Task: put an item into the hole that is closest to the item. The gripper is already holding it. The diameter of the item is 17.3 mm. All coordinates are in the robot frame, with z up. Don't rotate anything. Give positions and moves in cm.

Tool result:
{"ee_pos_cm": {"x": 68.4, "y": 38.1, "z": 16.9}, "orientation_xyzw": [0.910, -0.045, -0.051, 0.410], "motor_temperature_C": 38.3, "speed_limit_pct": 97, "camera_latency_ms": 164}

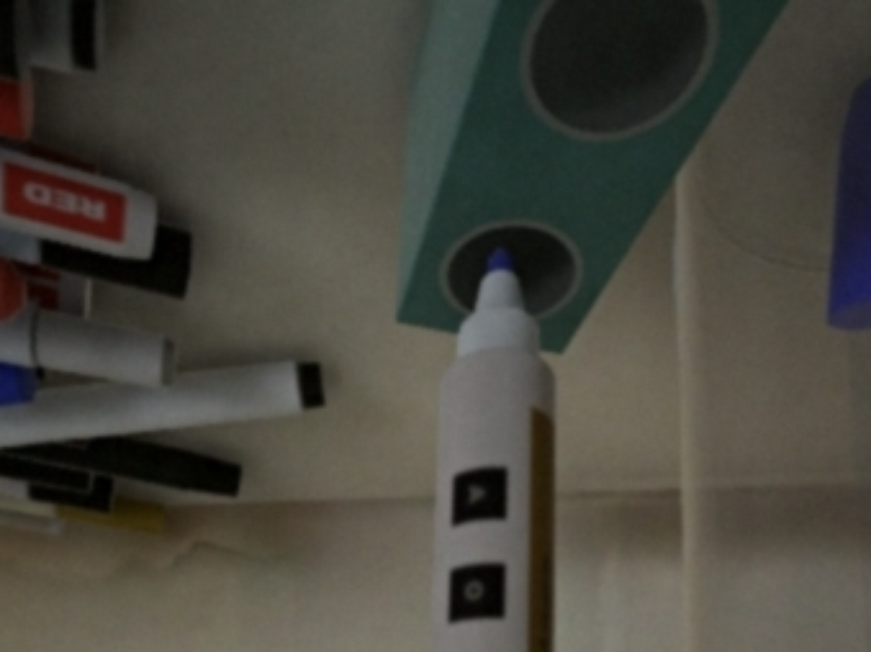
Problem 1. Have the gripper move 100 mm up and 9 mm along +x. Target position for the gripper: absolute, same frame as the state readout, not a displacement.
{"x": 69.3, "y": 38.1, "z": 26.9}
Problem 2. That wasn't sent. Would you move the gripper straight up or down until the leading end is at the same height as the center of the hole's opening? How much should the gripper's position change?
{"x": 0.0, "y": 0.0, "z": -0.6}
